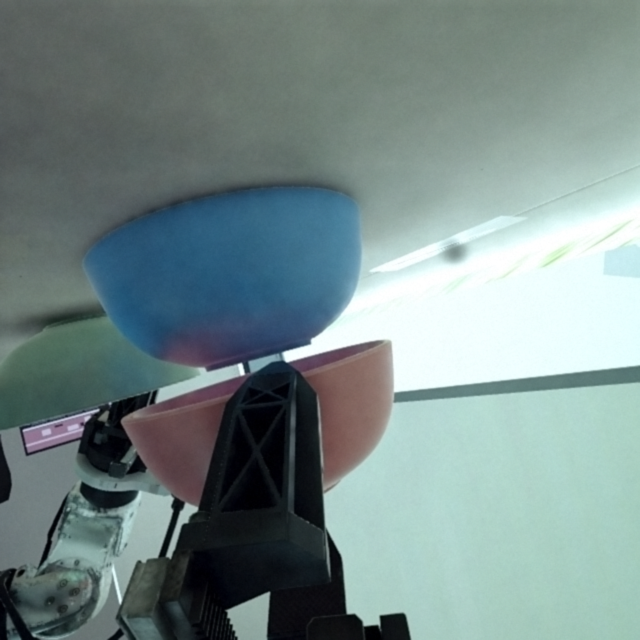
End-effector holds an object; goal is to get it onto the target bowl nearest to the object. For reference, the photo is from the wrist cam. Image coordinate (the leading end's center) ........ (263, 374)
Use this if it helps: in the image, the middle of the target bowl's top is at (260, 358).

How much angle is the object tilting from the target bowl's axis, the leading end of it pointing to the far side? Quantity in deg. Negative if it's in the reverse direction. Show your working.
If it were straight, the object would be seen about 92° from end-on
It's seen about 93° from end-on
Its tail end leans 93 - 92 = 1° to the far side, so its leading end points to the near side
Final answer: -1
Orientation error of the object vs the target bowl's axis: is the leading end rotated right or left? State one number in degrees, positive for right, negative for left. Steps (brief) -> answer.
Leading end at (263, 374)
10 mm back along its center line: (268, 393)
If it were straight, that would be at (267, 393)
The difference has a component of 0.4 px right
At about 2.01 px/mm, that's 0.4 / 2.01 = 0.2 mm
Its tail end leans asin(0.2 / 10) = 1° that way, so its leading end points left
Final answer: -1
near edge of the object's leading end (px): (265, 384)
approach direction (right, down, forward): [-0.26, -0.96, 0.06]
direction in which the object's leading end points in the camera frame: [-0.27, -0.96, 0.04]
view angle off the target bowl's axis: 90°
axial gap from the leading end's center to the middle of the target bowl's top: 8.2 mm
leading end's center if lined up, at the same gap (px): (264, 374)
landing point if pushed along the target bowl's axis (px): (259, 358)
